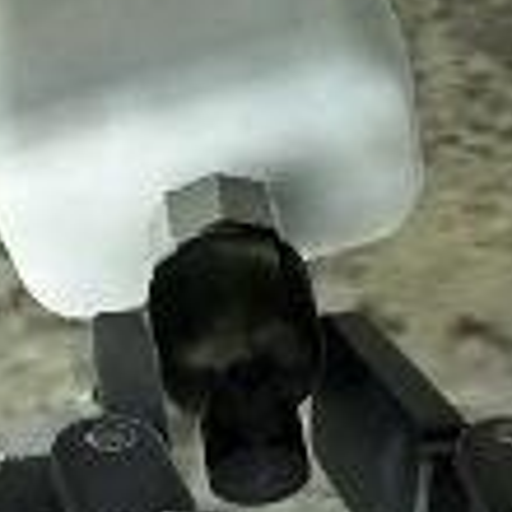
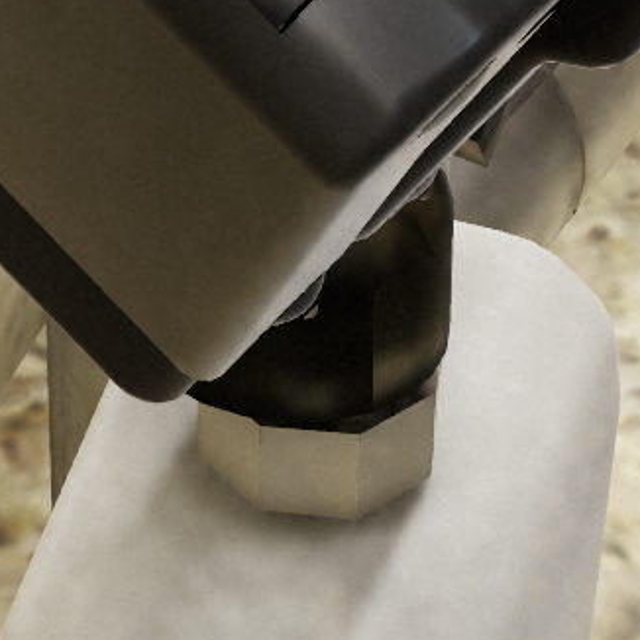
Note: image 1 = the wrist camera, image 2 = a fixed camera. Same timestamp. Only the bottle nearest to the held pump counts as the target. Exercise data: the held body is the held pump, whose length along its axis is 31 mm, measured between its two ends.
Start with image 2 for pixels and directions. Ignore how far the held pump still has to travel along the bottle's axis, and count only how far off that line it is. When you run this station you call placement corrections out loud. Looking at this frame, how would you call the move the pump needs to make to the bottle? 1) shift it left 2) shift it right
2
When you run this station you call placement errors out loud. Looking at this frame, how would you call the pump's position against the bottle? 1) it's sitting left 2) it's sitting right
1
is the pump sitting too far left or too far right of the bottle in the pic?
too far left
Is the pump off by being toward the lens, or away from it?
Away from the lens, 1 mm.
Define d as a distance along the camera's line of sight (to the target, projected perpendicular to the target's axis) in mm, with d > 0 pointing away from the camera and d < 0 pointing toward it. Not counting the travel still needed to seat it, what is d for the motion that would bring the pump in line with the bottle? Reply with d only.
-1
